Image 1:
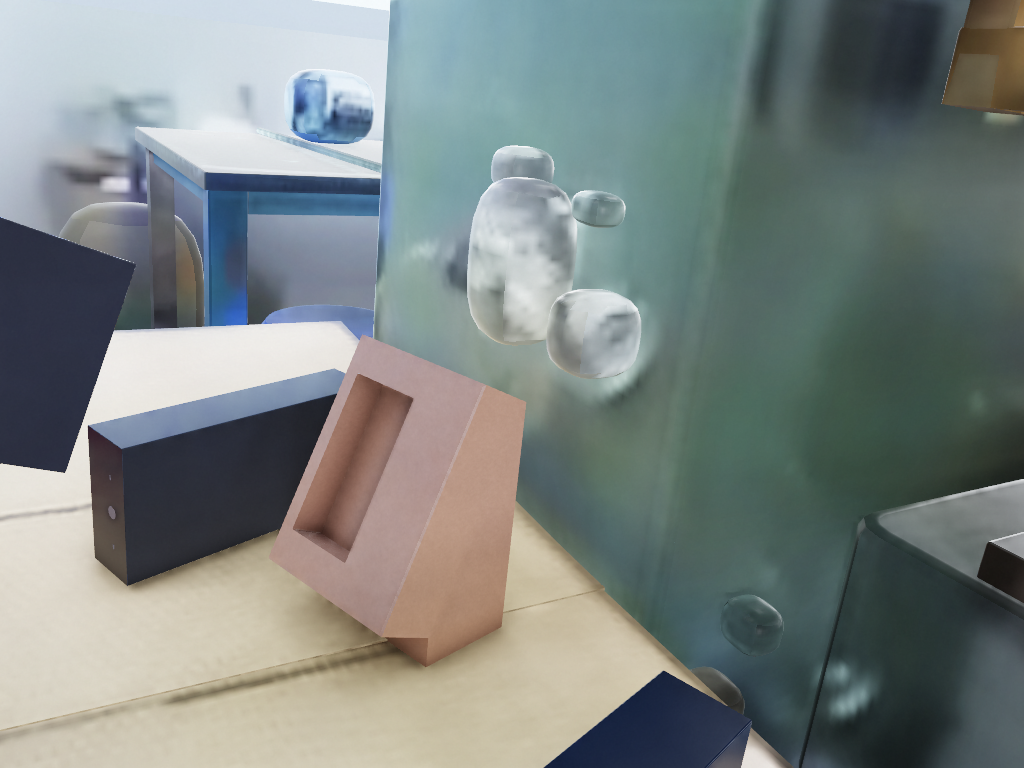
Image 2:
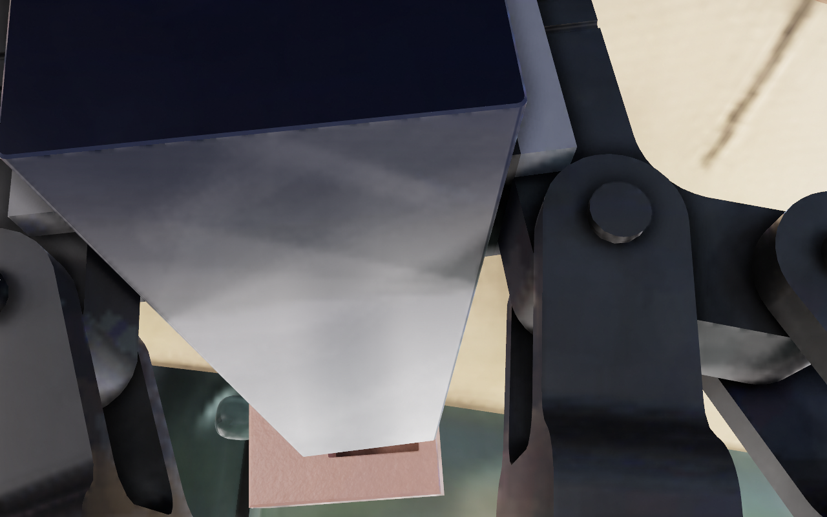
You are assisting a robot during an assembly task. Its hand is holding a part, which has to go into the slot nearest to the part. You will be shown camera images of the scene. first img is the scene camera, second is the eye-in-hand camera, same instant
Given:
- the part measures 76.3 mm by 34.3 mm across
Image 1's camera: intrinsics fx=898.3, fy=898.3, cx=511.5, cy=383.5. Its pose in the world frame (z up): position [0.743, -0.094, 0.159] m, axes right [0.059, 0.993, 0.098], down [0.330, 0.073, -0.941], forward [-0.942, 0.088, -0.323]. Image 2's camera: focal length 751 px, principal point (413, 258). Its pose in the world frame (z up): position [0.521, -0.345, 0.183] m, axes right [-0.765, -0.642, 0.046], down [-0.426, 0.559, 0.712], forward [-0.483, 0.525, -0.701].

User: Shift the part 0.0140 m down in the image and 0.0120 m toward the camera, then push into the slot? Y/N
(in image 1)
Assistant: No. Swing the part's rear end 5.9° toward the camera, pivoting on its leading end. Twist it 3.4° clockwise, as seen from its rear end. Then make that move, and slide it straight in.
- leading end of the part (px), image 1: (82, 358)
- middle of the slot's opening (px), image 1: (351, 465)
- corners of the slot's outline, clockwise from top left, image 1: (357, 373), (414, 398), (345, 563), (292, 529)
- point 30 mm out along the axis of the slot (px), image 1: (305, 454)
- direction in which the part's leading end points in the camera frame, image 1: [0.62, 0.22, 0.75]
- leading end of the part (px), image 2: (354, 307)
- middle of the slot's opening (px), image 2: (368, 361)
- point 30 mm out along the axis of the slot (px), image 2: (358, 347)
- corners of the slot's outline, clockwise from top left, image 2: (322, 278), (406, 271), (419, 450), (328, 457)
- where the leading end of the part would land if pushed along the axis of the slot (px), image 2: (401, 384)
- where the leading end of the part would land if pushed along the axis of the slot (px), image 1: (341, 432)
